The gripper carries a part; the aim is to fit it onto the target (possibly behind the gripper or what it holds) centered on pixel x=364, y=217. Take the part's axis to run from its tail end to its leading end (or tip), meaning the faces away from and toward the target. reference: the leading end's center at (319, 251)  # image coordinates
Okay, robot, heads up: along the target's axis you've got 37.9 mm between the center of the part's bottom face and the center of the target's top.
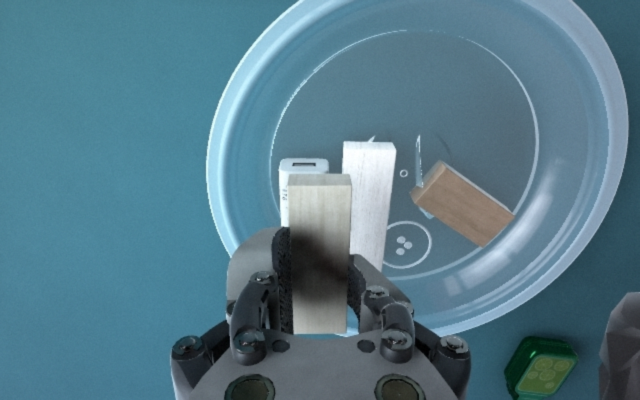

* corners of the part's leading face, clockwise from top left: (288, 173), (349, 173), (344, 315), (294, 315)
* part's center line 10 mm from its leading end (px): (319, 262)
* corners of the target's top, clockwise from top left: (344, 148), (397, 149), (381, 275), (337, 275)
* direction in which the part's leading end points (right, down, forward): [-0.01, -0.44, 0.90]
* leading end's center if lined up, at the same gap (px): (372, 252)
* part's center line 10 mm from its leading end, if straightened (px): (319, 262)
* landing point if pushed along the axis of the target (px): (319, 216)

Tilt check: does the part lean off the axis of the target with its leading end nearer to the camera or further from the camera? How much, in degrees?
1° further

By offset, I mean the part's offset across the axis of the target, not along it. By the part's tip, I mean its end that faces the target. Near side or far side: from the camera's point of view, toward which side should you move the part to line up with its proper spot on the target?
Far side

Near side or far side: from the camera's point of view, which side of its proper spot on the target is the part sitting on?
Near side
